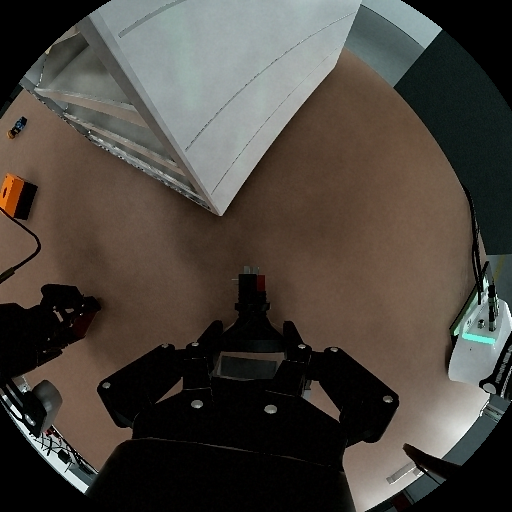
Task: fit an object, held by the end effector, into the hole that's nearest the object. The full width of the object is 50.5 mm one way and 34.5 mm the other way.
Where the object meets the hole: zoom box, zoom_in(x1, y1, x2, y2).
zoom_in(160, 250, 350, 440)
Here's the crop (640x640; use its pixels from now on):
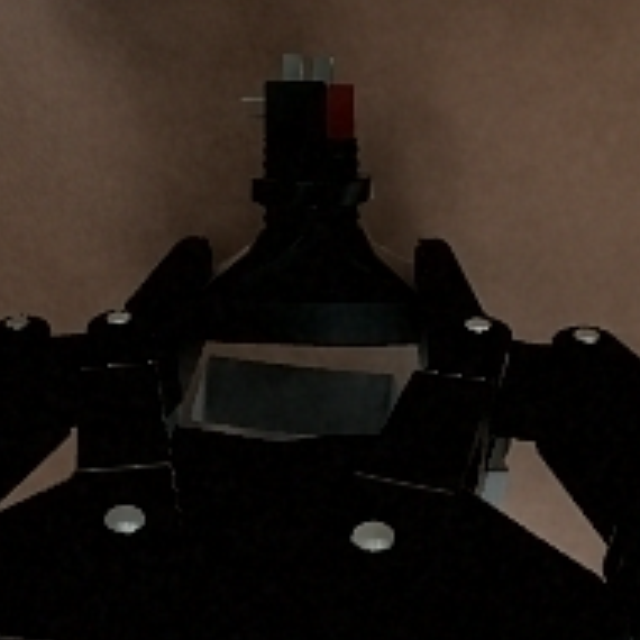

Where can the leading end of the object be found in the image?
(312, 321)

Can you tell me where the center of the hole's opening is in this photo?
(302, 397)

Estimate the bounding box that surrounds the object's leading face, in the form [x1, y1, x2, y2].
[193, 298, 423, 346]

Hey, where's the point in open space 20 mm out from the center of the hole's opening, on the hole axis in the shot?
(312, 328)

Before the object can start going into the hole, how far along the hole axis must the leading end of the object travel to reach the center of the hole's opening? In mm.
21.9 mm

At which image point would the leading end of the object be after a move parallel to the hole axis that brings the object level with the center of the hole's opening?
(301, 397)

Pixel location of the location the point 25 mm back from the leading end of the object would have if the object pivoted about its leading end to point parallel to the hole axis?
(326, 225)

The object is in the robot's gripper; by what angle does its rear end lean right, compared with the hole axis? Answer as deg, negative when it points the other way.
-8

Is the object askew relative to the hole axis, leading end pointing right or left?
right

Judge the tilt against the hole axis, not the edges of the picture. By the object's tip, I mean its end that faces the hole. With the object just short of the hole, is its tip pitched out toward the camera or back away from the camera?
Out toward the camera

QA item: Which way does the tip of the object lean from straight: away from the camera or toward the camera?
The tip leans 4° toward the camera.

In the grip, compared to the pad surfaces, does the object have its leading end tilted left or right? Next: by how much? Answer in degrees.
0°

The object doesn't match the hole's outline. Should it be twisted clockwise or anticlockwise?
anticlockwise

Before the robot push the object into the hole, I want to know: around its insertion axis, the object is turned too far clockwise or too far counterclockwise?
Too far clockwise

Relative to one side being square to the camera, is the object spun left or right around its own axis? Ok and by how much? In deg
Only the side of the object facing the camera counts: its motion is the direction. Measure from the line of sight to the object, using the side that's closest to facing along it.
4° left
